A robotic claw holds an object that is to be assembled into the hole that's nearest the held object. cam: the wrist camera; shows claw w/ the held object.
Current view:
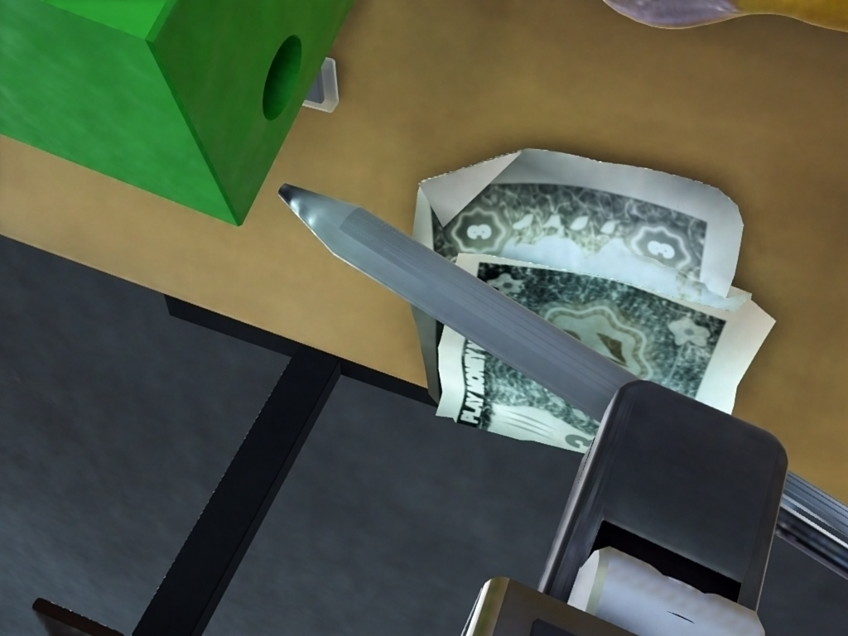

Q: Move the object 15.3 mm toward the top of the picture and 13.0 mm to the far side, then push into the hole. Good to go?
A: No. Swing the object's rear end 9 degrees toward the top of the picture and 9 degrees to the far side, pivoting on its leading end. Then make that move, and slide it straight in.

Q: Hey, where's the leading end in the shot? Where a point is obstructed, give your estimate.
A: [282, 189]

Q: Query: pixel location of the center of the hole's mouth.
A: [282, 78]

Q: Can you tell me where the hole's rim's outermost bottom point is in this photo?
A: [267, 121]

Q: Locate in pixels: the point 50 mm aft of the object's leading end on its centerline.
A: [583, 375]

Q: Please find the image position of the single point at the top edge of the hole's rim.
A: [297, 35]

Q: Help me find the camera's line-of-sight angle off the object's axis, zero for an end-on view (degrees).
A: 65 degrees

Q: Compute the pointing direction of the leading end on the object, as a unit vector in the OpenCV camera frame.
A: [-0.82, -0.52, 0.25]

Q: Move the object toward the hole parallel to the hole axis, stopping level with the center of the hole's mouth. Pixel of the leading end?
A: [220, 165]

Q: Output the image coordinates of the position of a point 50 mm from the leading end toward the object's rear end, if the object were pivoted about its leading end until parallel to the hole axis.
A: [614, 316]

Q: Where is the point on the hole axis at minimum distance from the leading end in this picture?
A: [340, 99]
